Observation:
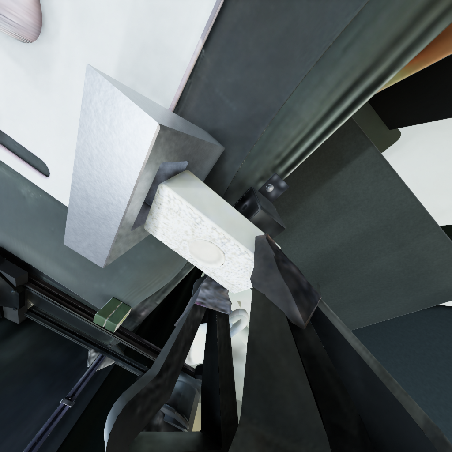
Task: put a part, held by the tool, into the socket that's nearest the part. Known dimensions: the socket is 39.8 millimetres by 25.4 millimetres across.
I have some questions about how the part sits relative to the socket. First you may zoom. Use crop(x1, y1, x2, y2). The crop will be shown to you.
crop(70, 130, 280, 340)
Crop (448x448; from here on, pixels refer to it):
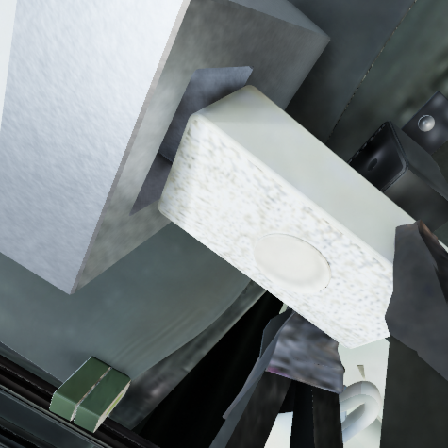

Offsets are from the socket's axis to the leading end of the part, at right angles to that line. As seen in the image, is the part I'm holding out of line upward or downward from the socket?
downward

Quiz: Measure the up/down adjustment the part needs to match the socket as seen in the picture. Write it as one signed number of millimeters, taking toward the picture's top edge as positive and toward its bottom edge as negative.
+0.6 mm

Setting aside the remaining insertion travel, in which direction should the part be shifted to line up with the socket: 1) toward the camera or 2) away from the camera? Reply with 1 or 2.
1

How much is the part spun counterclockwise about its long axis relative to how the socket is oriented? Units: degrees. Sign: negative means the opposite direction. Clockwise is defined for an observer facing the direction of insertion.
13

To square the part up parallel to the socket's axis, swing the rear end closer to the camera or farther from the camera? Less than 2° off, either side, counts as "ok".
ok

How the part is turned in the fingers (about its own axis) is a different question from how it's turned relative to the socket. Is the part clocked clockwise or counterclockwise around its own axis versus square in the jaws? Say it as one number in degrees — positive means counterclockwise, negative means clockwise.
1
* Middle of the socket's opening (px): (193, 139)
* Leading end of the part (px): (199, 147)
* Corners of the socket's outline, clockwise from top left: (194, 68), (254, 66), (192, 178), (127, 217)
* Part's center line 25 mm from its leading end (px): (280, 208)
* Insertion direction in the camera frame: [-0.78, -0.61, -0.14]
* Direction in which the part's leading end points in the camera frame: [-0.77, -0.61, -0.17]
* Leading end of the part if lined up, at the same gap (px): (198, 143)
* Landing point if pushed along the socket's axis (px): (195, 143)
